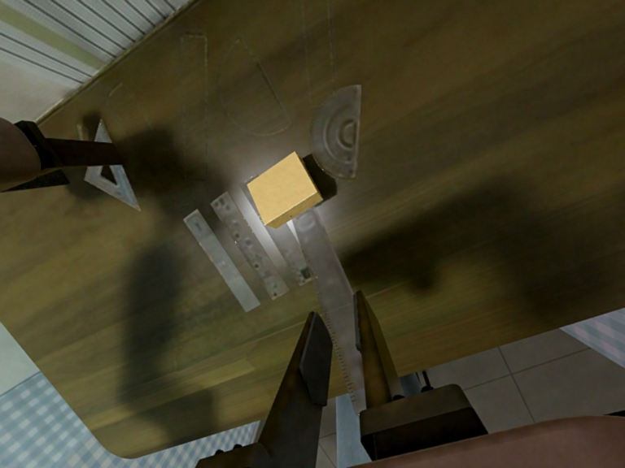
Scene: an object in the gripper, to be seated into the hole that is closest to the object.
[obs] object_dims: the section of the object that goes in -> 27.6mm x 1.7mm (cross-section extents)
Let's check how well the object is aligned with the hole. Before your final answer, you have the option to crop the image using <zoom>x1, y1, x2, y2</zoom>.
<zoom>250, 180, 380, 310</zoom>
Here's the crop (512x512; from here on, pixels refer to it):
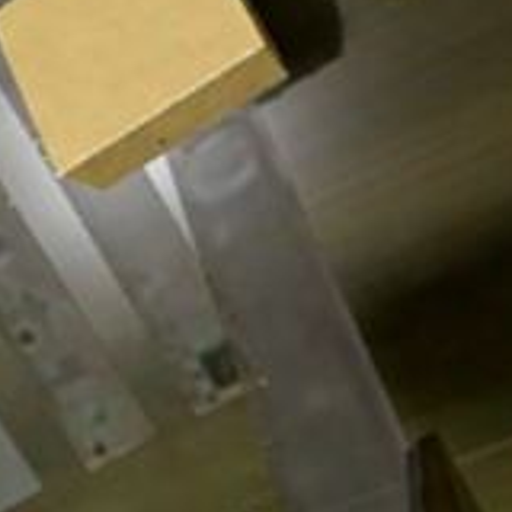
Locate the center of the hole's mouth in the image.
[209, 113]
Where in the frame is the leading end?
[209, 127]
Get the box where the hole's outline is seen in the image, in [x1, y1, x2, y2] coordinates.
[157, 79, 262, 145]
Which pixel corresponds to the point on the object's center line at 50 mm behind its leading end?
[269, 281]
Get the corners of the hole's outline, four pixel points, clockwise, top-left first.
[157, 141], [256, 79], [262, 85], [164, 145]
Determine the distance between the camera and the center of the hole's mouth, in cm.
21.3 cm
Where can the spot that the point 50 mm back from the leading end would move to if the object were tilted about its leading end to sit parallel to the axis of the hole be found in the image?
[296, 297]
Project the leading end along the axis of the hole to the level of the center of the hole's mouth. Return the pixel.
[204, 116]
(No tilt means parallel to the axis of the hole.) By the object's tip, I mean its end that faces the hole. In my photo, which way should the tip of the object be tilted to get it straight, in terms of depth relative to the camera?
Toward the camera
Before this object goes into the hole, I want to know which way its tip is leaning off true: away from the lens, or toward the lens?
Away from the lens
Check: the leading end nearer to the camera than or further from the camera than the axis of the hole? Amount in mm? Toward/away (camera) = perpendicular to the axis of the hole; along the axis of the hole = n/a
0 mm
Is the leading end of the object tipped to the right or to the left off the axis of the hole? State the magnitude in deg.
right, 4°
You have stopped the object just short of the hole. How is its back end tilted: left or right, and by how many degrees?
Left, 4°
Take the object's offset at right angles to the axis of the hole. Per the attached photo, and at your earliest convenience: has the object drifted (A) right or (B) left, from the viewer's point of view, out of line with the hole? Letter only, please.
B
